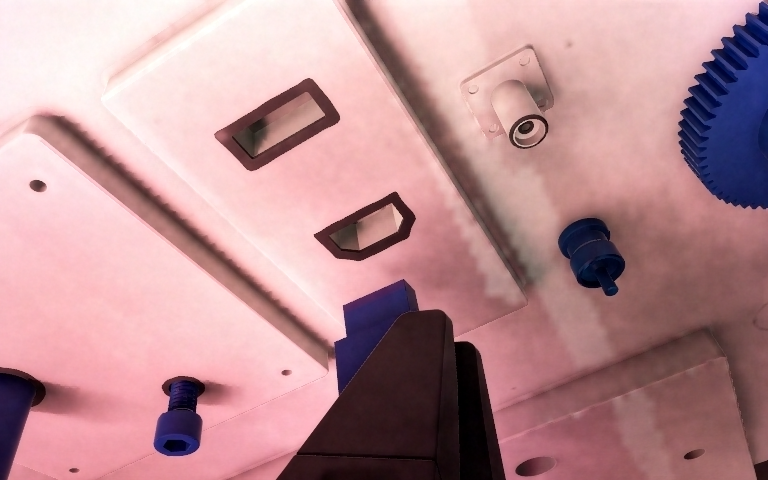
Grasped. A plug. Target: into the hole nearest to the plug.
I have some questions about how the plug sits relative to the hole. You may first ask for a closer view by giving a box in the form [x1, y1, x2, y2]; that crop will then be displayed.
[260, 170, 470, 380]
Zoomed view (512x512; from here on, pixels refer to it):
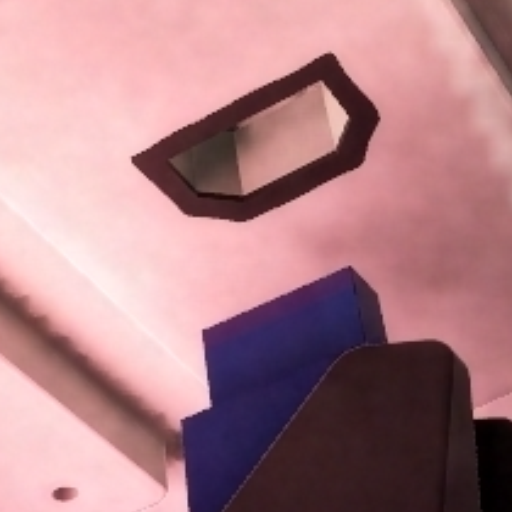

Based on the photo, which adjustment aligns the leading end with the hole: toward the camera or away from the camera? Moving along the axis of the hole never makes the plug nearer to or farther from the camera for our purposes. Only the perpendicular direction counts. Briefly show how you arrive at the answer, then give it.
Leading end at [294, 317], hole at [266, 150]
Gap along the axis ≈ 15.6 mm
Pushed straight in, it lands at [275, 206]
Its miss has a component of 56.5 px away from the camera
Scale that way ≈ 6.83 px/mm
Offset = 56.5 / 6.83 = 8.3 mm
So: toward

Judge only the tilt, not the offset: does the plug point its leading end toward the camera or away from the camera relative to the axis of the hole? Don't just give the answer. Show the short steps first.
If it were straight, the plug would be seen about 50° from end-on
It's seen about 55° from end-on
Its tail end leans 55 - 50 = 5° away from the camera, so its leading end points toward the camera
So: toward

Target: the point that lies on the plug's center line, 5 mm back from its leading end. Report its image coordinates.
[300, 359]

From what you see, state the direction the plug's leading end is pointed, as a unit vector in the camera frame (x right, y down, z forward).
[-0.13, -0.75, 0.65]

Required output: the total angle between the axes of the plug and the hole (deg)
5°
